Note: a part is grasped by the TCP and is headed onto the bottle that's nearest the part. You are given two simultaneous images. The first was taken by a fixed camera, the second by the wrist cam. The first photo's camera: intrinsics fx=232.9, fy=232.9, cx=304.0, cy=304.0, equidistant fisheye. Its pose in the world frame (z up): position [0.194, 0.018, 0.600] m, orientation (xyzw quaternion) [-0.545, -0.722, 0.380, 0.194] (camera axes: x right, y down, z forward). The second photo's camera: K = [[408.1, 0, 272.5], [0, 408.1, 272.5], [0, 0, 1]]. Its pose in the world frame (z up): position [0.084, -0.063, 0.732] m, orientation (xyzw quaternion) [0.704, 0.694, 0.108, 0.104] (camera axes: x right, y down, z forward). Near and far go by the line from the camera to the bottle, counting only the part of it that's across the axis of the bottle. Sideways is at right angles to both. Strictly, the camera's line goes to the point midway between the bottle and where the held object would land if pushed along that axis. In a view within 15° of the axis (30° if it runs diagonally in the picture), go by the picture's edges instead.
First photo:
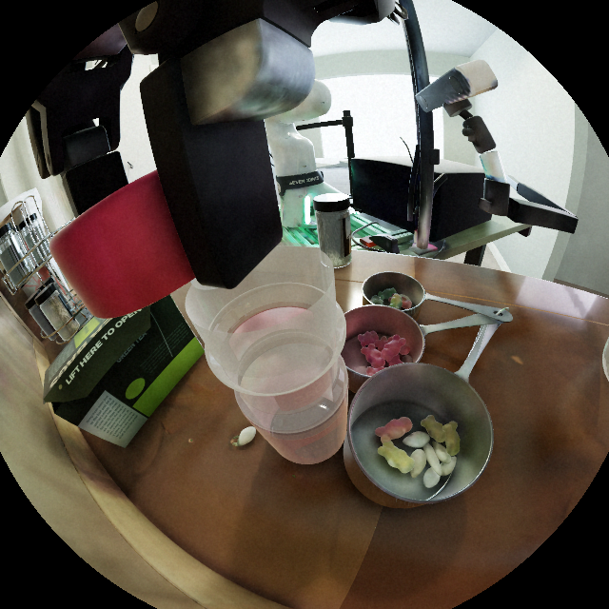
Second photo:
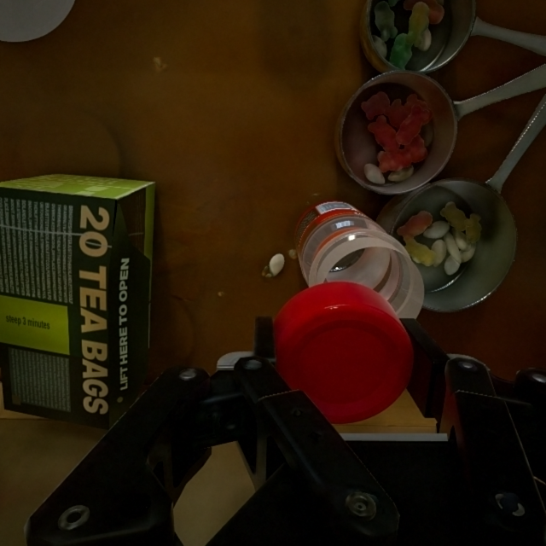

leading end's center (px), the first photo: x=164, y=246
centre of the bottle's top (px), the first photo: x=270, y=321
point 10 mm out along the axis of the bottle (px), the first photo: x=262, y=298
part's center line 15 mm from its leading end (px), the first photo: x=141, y=198
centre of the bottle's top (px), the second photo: x=362, y=283
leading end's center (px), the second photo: x=334, y=340
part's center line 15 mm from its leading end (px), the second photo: x=341, y=362
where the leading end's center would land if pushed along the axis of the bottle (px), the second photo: x=323, y=307
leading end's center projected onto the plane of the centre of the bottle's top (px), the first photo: x=209, y=337
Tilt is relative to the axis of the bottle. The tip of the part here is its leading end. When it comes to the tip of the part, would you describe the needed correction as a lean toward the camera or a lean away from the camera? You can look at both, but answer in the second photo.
Away
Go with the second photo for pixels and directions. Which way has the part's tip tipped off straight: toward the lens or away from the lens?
Toward the lens, by 4°.
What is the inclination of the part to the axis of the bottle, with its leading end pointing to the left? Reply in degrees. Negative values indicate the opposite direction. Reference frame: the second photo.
-2
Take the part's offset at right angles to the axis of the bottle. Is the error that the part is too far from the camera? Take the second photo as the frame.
Yes
